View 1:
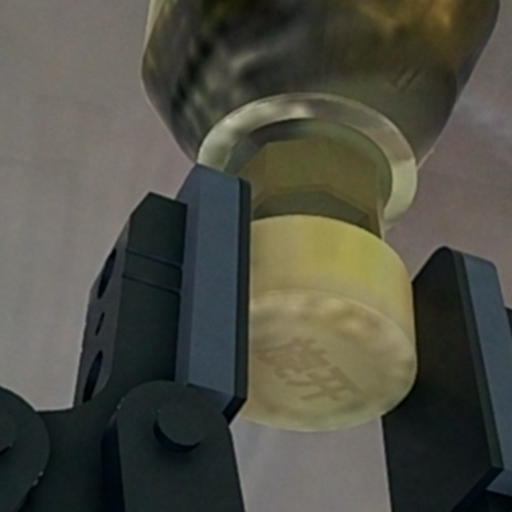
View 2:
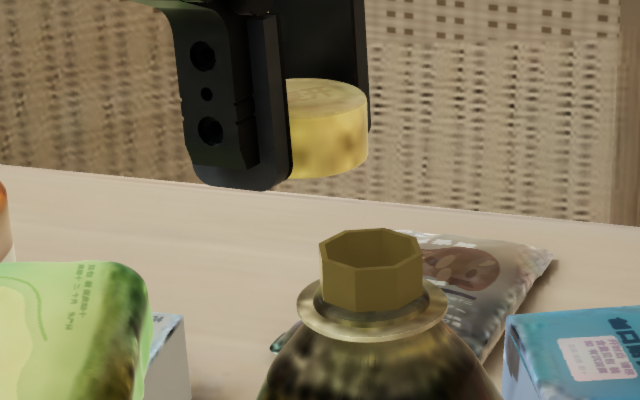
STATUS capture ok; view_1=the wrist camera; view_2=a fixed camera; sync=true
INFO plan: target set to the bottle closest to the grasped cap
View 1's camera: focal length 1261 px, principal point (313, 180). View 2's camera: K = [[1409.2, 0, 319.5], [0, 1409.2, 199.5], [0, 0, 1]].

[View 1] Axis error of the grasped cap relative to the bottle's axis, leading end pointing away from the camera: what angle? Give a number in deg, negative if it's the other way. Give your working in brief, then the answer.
Leading end at (300, 284)
10 mm back along its center line: (298, 344)
If it were straight, that would be at (297, 342)
The difference has a component of 1.5 px away from the camera
At about 4.9 px/mm, that's 1.5 / 4.9 = 0.3 mm
Its rear end leans asin(0.3 / 10) = 2° that way, so its leading end points toward the camera
Answer: -2
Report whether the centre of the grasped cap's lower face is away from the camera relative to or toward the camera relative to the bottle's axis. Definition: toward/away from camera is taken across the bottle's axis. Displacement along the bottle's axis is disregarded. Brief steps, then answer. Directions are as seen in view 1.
View 1: leading end at (300, 284), bottle at (307, 238)
View 2: leading end at (302, 156), bottle at (369, 248)
Let g be the gap along the axis, d the offset away from view 1's camera, and s the offset to the right in view 1
s ≈ -0.6 mm
In view 1 it looks 6.2 mm out along the axis: 0.72 g + 0.69 d = 6.2
In view 2 it looks -14.9 mm across the axis (right is positive): 1.0 d + 0.08 s = -14.9
Solving: g = 22.8 mm, d = -14.9 mm
Answer: toward
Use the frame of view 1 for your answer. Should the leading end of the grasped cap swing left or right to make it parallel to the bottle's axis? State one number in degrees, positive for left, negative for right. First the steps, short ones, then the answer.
Leading end at (300, 284)
10 mm back along its center line: (298, 344)
If it were straight, that would be at (297, 342)
The difference has a component of 0.4 px right
At about 7.73 px/mm, that's 0.4 / 7.73 = 0.1 mm
Its rear end leans asin(0.1 / 10) = 1° that way, so its leading end points left
Answer: -1
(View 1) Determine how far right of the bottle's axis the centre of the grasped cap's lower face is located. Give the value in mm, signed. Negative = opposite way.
-0.6
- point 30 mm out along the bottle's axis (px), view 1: (299, 395)
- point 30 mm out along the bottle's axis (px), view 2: (367, 126)
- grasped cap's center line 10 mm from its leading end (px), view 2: (302, 114)
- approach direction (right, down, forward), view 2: [0.03, 0.93, 0.38]
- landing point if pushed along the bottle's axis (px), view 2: (305, 248)
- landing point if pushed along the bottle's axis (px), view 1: (306, 169)
